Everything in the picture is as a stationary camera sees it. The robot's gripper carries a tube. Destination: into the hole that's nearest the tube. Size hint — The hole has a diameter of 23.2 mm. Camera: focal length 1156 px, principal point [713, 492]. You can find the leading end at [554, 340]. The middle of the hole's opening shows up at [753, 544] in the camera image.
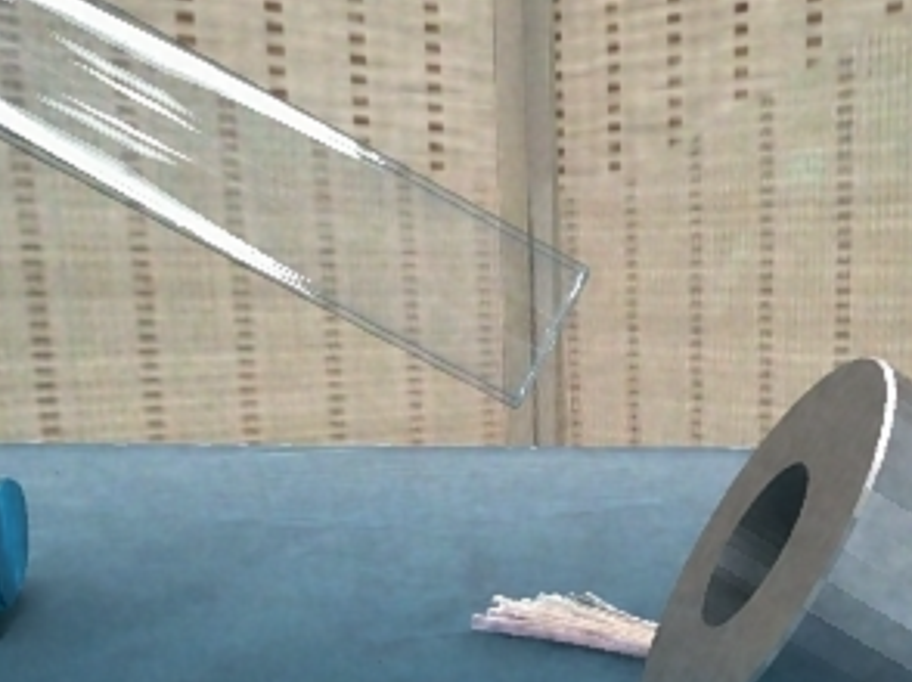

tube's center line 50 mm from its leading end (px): [177, 137]
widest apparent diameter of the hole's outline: 189 px
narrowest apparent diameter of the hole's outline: 52 px
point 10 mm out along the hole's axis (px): [685, 503]
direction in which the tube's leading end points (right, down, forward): [0.87, 0.46, 0.15]
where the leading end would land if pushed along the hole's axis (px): [771, 472]
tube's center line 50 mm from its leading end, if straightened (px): [179, 111]
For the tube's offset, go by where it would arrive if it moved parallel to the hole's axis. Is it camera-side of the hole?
No.
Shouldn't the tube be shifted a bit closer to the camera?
Yes
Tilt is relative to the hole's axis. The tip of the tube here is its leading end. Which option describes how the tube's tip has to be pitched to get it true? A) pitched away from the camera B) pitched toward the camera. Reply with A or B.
A
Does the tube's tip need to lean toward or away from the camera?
It needs to lean away from the camera.
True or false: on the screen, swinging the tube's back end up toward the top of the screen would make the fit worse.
False
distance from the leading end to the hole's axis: 13.6 mm
